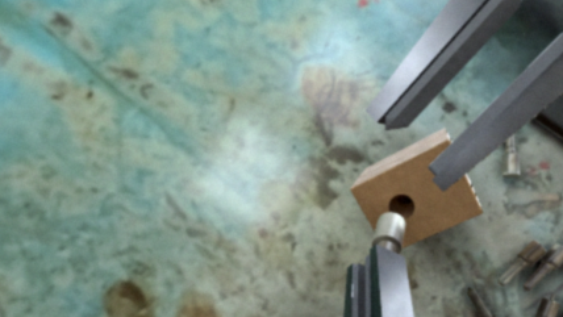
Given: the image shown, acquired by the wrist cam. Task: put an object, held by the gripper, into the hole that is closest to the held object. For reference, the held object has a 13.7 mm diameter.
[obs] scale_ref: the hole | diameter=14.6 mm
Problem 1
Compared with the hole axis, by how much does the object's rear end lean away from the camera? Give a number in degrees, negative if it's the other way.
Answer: 18

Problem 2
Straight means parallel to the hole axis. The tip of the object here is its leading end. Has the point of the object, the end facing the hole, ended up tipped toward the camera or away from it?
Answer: Toward the camera
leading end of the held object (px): [391, 222]
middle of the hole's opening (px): [401, 207]
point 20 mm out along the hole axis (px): [398, 220]
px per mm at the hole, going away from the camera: 1.7
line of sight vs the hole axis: 20 degrees
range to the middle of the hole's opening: 19.5 cm
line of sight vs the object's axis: 41 degrees
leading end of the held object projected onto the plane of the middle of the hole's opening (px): [396, 206]
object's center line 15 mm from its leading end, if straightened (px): [388, 235]
